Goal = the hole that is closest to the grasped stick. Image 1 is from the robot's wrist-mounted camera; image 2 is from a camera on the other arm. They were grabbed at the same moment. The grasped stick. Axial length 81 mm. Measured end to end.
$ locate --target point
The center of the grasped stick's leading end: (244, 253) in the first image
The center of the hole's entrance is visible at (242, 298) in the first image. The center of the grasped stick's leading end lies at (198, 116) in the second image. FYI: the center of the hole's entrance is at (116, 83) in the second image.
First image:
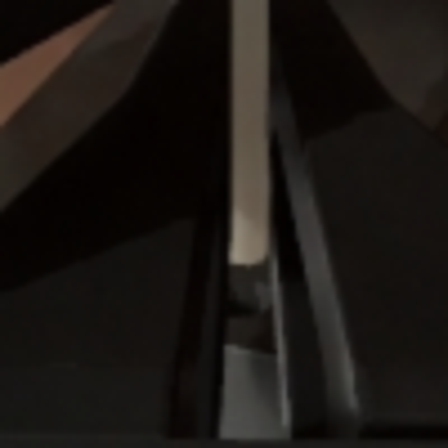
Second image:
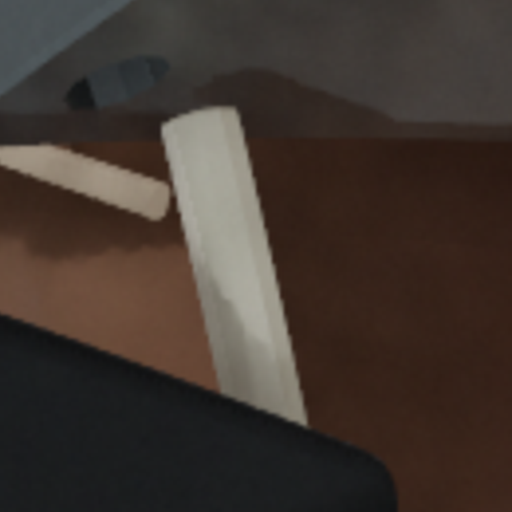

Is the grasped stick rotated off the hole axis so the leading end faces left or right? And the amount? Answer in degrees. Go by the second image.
right, 6 degrees
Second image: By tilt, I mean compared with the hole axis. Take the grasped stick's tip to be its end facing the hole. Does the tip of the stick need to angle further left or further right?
Further left
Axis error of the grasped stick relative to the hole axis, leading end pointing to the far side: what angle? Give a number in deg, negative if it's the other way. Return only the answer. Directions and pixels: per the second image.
-6
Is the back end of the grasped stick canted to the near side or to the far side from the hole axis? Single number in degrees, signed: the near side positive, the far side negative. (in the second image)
-6
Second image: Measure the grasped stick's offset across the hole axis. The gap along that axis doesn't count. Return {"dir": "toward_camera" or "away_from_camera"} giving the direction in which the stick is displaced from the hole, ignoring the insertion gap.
{"dir": "away_from_camera"}
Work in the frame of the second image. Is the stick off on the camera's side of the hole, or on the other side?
the other side
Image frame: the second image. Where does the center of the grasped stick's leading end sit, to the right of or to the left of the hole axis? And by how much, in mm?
right, 3.5 mm
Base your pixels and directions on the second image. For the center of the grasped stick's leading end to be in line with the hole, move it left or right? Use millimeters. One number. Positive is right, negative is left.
-3.5
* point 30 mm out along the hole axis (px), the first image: (200, 44)
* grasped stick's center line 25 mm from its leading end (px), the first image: (246, 48)
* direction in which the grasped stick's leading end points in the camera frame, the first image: [0.02, 0.85, 0.53]
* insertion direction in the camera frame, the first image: [0.16, 0.86, 0.48]
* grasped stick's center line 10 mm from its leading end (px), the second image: (239, 296)
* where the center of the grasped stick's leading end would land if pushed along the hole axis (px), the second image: (183, 74)
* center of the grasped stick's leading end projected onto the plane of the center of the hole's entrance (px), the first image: (247, 273)
